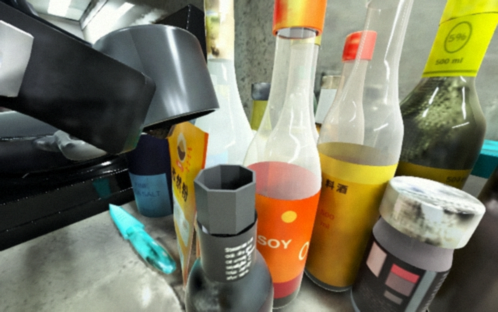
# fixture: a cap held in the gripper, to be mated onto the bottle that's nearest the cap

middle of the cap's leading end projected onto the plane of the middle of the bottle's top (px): (184, 181)
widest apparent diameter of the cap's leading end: 100 px
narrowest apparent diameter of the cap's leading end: 7 px
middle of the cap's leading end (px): (176, 121)
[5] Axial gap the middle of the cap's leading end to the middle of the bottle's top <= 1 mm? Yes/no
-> no
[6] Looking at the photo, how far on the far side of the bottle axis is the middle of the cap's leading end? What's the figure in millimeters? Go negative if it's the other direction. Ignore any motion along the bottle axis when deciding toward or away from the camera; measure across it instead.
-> -1.4
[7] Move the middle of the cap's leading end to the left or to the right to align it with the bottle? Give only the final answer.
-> right
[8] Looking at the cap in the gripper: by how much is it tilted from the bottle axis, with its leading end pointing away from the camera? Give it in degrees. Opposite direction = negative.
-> -12
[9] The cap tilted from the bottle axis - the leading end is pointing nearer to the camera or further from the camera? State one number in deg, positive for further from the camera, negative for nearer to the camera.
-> -12
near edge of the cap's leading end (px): (164, 120)
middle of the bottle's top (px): (226, 175)
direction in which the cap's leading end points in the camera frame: [0.27, 0.94, 0.22]
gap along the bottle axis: 24.9 mm
